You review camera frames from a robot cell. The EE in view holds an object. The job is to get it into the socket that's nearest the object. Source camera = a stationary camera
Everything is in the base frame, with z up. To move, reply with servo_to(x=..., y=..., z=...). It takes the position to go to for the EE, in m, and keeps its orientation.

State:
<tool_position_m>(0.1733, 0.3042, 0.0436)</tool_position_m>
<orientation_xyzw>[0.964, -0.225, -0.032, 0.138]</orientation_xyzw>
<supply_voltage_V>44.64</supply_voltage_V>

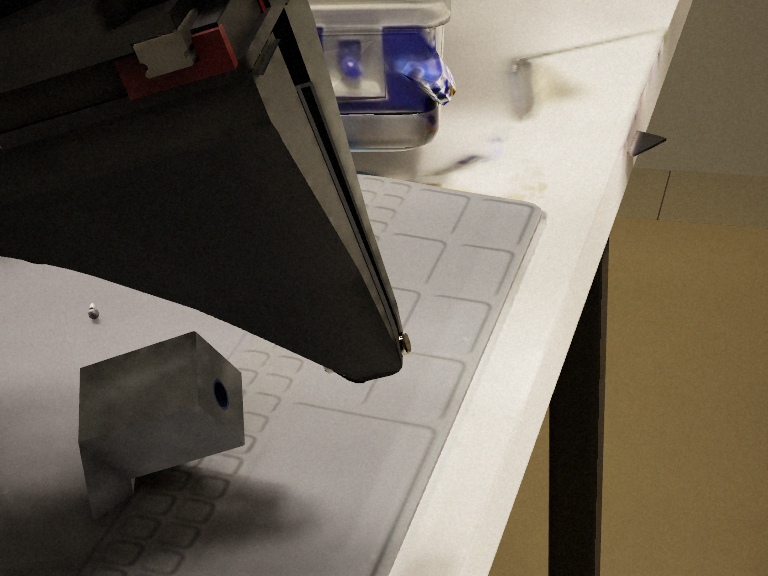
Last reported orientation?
[0.964, -0.225, -0.032, 0.138]
